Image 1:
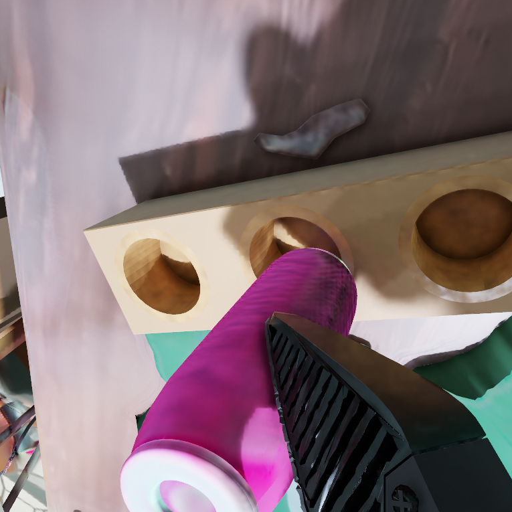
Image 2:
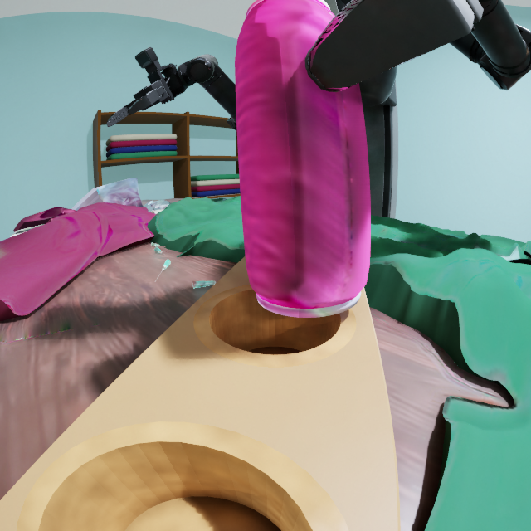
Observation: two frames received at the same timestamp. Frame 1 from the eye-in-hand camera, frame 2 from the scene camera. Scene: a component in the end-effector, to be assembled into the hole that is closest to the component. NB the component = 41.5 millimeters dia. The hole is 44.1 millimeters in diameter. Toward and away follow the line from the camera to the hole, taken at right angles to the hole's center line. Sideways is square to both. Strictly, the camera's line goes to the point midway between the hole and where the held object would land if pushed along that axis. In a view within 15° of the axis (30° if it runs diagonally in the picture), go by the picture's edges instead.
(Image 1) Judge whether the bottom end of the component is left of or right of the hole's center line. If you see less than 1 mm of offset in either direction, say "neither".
Right

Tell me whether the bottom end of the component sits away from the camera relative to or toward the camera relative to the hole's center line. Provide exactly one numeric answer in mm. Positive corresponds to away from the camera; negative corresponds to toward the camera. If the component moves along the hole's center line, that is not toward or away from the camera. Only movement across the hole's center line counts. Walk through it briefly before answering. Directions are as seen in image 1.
Image 1: leading end at [314, 286], hole at [294, 262]
Image 2: leading end at [308, 294], hole at [275, 313]
Let g be the gap along the axis, d the offset away from image 1's camera, and s the offset to the right in image 1
s ≈ 13.0 mm
In image 1 it looks 3.2 mm out along the axis: 0.55 g + 0.83 d - 0.06 s = 3.2
In image 2 it looks 6.9 mm out along the axis: 0.87 g - 0.41 d + 0.28 s = 6.9
Solving: g = 4.6 mm, d = 1.8 mm
Final answer: 1.8

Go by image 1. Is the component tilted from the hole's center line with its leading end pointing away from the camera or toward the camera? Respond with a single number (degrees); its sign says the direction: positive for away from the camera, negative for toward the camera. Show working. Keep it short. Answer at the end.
If it were straight, the component would be seen about 34° from end-on
It's seen about 30° from end-on
Its back end leans 34 - 30 = 4° toward the camera, so its leading end points away from the camera
Final answer: 4
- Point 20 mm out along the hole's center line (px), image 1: [278, 284]
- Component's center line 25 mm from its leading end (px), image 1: [298, 314]
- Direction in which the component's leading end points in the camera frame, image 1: [0.22, -0.34, 0.92]
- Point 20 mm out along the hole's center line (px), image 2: [275, 256]
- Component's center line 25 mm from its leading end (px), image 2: [306, 222]
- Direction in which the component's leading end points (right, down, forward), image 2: [0.07, 0.96, 0.27]
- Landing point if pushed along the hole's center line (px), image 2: [307, 305]
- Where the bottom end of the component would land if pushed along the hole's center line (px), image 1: [317, 281]
